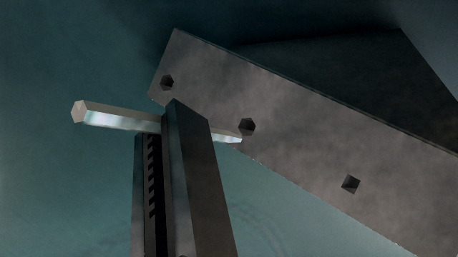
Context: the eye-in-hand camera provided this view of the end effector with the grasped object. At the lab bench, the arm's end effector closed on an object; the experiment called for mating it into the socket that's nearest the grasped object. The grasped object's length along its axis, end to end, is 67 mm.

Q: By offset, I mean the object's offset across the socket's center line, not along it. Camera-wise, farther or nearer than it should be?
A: Nearer
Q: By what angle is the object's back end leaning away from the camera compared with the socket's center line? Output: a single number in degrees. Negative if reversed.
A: 0
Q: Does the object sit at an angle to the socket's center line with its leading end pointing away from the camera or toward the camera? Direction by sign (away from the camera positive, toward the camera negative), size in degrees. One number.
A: 0
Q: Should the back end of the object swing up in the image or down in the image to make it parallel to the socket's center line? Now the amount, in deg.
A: 0°
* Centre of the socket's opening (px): (246, 126)
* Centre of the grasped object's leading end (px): (239, 139)
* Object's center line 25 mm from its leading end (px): (192, 131)
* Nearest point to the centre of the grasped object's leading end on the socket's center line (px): (237, 124)
